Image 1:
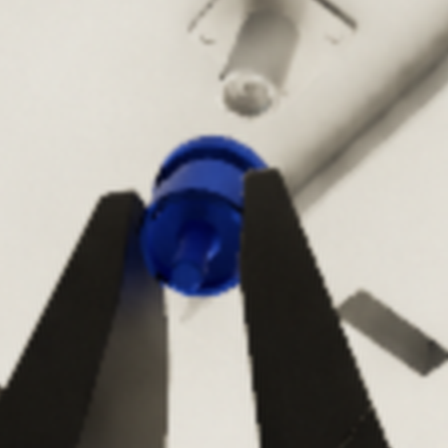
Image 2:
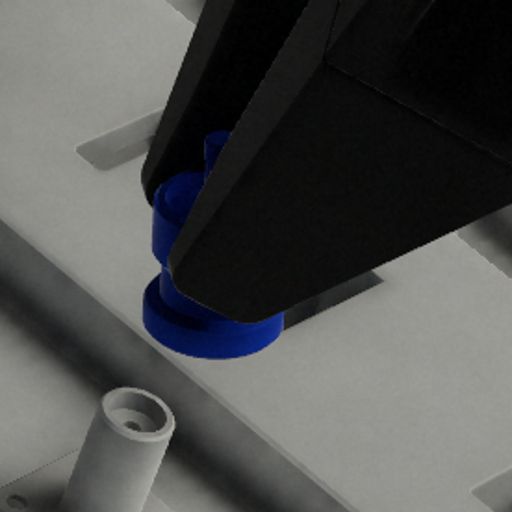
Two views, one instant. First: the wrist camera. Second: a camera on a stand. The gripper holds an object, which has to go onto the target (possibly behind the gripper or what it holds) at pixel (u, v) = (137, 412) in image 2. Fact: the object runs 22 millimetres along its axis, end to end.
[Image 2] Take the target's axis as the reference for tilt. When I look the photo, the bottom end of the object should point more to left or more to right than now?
left
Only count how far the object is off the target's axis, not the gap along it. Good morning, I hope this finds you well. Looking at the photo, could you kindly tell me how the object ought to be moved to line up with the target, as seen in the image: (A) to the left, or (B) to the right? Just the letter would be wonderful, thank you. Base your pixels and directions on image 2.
A
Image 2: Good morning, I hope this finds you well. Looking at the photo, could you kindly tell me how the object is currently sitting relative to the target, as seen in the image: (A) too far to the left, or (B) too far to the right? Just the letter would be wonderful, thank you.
B
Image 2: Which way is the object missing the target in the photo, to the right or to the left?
It's missing it to the right.
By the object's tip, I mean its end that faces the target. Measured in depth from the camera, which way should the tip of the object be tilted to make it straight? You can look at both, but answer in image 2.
Away from the camera
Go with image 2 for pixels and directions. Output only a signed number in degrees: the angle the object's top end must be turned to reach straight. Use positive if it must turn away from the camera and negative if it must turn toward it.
-3
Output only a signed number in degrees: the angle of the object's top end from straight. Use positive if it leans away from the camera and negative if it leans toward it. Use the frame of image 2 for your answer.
3
